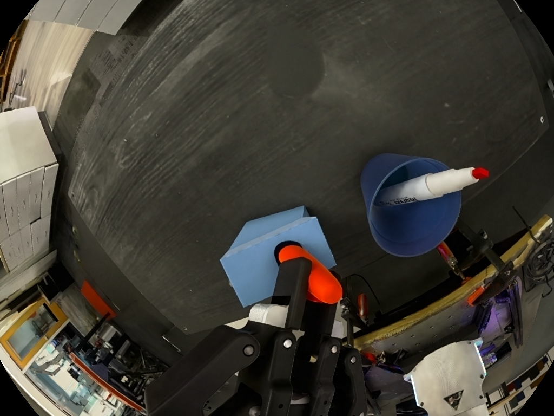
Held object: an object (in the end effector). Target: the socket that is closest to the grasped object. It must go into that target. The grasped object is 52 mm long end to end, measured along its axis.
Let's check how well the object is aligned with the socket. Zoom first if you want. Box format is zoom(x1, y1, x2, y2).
zoom(240, 210, 360, 330)
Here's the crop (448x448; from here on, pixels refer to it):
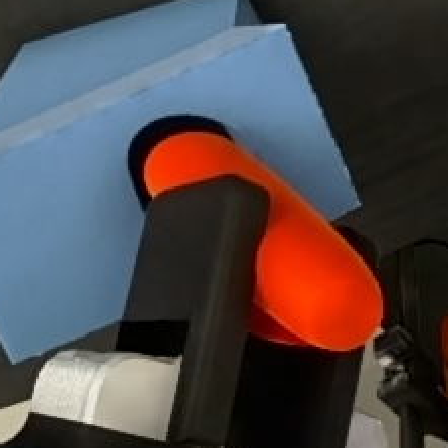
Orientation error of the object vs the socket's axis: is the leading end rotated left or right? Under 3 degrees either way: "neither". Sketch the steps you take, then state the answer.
Leading end at (197, 179)
50 mm back along its center line: (343, 317)
If it were straight, that would be at (264, 247)
The difference has a component of 88.6 px right
At about 7.51 px/mm, that's 88.6 / 7.51 = 11.8 mm
Its rear end leans asin(11.8 / 50) = 14° that way, so its leading end points left
Answer: left
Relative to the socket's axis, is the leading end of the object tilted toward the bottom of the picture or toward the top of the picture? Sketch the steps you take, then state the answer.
Leading end at (197, 179)
50 mm back along its center line: (343, 317)
If it were straight, that would be at (264, 247)
The difference has a component of 82.9 px toward the bottom of the picture
At about 7.37 px/mm, that's 82.9 / 7.37 = 11.2 mm
Its rear end leans asin(11.2 / 50) = 13° that way, so its leading end points toward the top of the picture
Answer: up
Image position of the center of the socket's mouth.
(196, 176)
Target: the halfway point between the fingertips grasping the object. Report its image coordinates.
(265, 219)
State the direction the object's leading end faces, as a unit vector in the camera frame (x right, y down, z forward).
[-0.32, -0.17, 0.93]
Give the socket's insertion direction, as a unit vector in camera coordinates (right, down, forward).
[-0.09, 0.06, 0.99]
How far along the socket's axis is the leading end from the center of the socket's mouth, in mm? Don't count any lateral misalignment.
Hard to tell when looking along the axis: probably 0 to 16 mm. A look from the side would settle it.
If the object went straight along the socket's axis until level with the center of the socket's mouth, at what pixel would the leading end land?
(194, 175)
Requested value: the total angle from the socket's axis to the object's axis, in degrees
19
